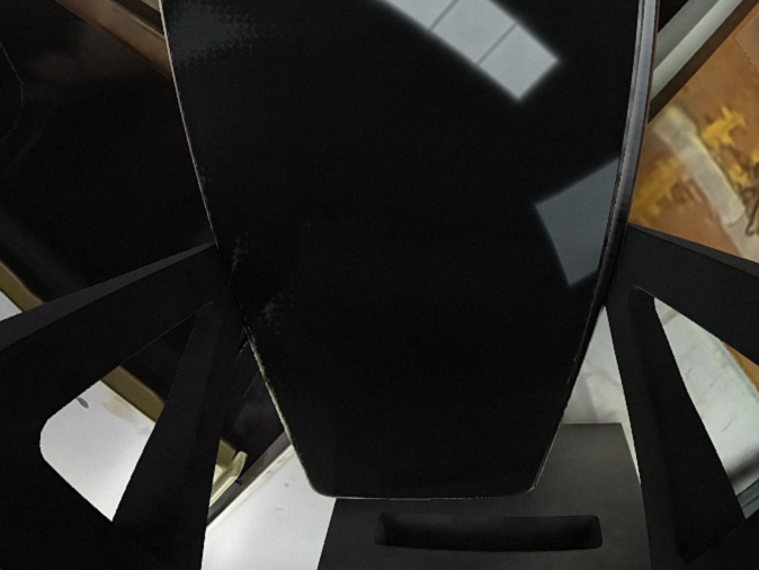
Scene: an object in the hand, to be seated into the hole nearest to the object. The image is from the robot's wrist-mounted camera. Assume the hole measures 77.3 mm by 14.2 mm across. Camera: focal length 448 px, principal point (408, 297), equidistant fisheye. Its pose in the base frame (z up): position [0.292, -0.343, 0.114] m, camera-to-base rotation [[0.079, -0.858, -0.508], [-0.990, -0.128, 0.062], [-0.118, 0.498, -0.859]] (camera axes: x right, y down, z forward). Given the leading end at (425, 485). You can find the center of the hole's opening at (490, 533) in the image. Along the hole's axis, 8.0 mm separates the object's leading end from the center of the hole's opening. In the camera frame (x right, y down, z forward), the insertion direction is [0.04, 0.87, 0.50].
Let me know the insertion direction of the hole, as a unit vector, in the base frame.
[-0.99, -0.12, 0.00]

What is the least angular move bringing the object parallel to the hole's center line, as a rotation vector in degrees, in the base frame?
[-1, 9, 1]

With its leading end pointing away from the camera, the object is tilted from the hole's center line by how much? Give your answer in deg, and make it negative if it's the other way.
9

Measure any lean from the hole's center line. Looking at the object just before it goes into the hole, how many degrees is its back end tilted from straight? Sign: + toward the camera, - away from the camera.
+9°

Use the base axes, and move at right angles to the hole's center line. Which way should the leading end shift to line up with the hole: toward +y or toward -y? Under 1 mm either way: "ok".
-y

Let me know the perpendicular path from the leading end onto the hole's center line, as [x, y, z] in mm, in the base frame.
[2.7, -23.1, 13.5]

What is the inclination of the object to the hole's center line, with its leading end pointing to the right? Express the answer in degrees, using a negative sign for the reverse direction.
-1

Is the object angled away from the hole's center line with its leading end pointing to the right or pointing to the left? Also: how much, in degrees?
1 degree left

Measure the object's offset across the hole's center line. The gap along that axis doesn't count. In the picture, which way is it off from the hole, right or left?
left

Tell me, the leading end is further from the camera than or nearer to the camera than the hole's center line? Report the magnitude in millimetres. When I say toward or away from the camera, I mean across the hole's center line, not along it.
13.1 mm further

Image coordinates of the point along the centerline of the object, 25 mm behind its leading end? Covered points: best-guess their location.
(424, 448)

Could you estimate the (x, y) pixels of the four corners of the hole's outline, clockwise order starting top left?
(379, 510), (598, 514), (604, 548), (372, 544)

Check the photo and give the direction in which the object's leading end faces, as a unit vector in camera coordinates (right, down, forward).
[0.04, 0.78, 0.63]

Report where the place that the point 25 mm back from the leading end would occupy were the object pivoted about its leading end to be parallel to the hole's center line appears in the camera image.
(424, 438)

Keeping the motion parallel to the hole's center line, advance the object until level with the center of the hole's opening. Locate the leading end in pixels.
(425, 498)

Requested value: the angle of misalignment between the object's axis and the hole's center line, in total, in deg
9
